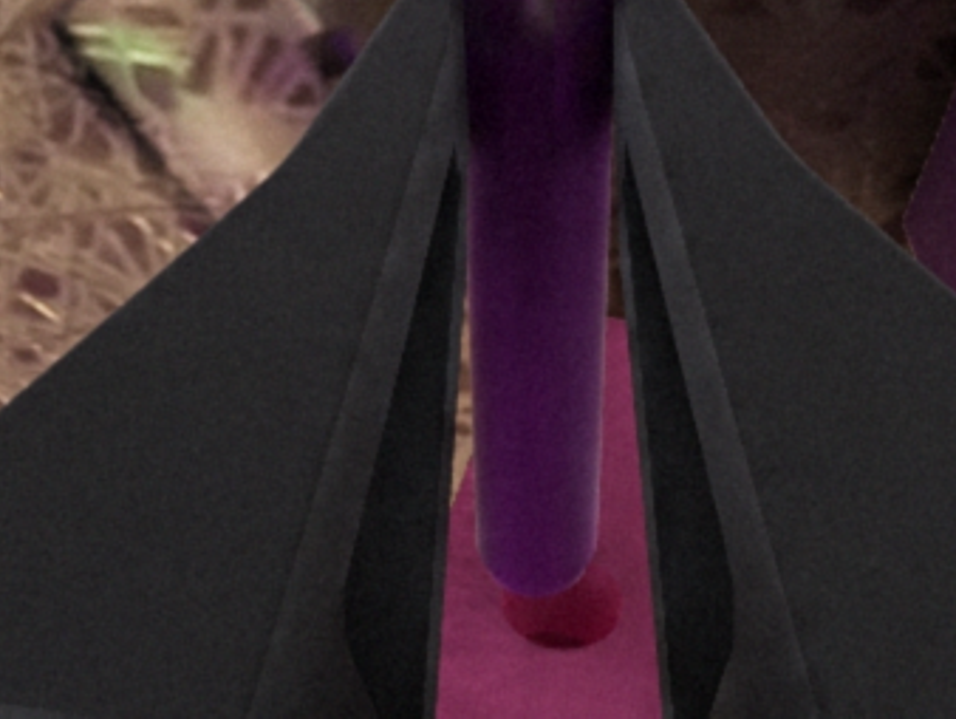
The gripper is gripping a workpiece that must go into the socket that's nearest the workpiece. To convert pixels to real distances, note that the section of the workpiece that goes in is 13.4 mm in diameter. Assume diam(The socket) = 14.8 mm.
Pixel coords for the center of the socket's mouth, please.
(562, 601)

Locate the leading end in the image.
(536, 561)

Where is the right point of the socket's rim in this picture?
(624, 608)

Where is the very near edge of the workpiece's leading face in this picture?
(529, 600)

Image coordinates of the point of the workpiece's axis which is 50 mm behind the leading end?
(537, 227)

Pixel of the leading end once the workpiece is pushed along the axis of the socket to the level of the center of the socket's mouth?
(528, 617)

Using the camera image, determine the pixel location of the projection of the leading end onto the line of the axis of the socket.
(571, 544)

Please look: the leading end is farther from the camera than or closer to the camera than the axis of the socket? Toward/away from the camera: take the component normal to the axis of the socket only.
Closer

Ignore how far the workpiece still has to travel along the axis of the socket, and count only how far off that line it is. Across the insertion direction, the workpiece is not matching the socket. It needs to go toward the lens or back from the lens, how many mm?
Back from the lens, 3.1 mm.

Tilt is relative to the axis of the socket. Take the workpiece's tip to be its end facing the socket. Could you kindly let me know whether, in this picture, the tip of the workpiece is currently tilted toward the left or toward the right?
The tip is tilted toward the right.

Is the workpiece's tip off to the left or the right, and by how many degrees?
The right, 4°

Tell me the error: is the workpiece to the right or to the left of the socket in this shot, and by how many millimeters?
To the left, 3.7 millimeters

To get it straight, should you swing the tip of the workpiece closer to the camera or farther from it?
farther

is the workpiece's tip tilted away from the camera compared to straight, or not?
no
